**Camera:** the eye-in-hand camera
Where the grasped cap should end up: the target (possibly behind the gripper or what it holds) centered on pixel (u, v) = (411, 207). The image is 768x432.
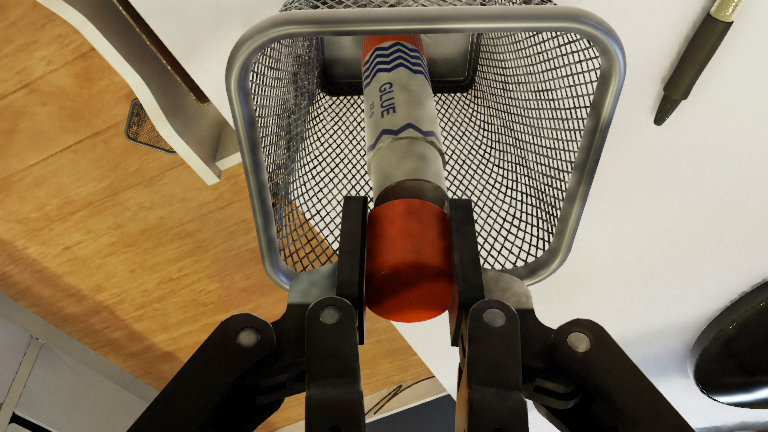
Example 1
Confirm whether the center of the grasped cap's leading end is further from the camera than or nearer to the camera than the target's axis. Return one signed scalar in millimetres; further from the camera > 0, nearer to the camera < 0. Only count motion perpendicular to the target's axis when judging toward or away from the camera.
+1

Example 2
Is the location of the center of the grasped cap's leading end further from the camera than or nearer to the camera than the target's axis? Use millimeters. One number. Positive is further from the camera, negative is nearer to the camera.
+1

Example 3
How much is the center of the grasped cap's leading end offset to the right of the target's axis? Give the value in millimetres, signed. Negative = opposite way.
-2

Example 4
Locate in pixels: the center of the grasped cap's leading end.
(407, 231)

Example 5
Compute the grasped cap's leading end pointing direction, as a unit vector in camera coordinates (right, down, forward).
[0.01, -0.70, 0.71]

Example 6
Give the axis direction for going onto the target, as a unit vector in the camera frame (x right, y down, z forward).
[-0.05, -0.70, 0.72]

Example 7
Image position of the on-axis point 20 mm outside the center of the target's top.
(417, 255)

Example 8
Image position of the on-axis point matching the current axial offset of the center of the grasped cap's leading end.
(414, 228)

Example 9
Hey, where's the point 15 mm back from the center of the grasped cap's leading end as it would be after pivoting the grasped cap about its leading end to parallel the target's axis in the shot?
(411, 269)

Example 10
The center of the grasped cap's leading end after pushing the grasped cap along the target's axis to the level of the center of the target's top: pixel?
(405, 209)

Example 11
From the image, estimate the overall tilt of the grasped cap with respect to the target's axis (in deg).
3°
